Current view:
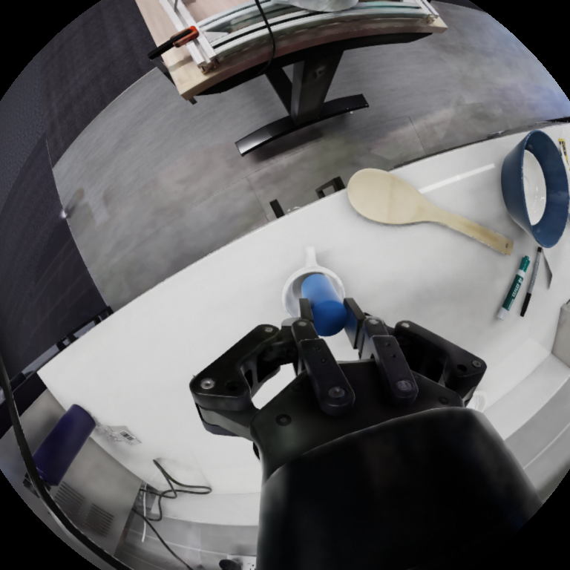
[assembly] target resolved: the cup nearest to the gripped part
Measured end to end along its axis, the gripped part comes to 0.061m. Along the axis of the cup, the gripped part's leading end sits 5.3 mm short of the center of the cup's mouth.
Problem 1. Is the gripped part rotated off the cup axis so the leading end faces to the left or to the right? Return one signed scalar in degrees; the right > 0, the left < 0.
0

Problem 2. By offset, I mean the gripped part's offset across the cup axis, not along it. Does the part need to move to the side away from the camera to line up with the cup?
Yes

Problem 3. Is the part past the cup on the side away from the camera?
No

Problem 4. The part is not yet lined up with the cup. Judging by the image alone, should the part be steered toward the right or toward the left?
Toward the left

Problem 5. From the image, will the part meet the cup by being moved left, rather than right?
Yes

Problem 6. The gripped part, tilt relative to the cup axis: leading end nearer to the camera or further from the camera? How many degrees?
1° nearer

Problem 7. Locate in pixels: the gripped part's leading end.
(316,288)

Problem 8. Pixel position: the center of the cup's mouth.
(314,299)

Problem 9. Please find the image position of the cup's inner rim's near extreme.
(305,273)

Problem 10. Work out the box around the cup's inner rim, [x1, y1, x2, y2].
[285, 272, 342, 325]

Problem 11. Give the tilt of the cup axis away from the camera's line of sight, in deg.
23

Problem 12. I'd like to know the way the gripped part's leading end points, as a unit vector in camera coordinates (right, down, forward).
[-0.01, -0.34, 0.94]

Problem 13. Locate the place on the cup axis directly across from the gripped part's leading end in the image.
(315,302)

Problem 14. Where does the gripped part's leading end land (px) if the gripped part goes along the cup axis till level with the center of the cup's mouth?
(316,286)

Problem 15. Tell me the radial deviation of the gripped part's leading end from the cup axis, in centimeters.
1.35
